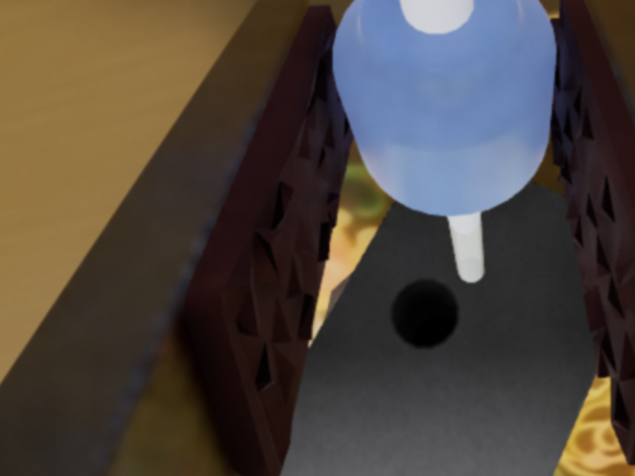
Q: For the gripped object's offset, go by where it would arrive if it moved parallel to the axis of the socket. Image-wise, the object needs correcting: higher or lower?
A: Lower
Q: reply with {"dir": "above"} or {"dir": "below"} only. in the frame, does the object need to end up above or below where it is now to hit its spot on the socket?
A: {"dir": "below"}
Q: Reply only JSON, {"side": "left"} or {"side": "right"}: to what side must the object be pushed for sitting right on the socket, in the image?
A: {"side": "left"}
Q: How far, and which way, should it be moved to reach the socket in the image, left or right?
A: 8.5 mm left
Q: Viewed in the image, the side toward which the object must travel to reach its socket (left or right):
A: Left
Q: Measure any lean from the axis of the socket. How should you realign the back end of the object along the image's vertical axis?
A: Tilt it down
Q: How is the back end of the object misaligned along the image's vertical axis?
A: Tilted up
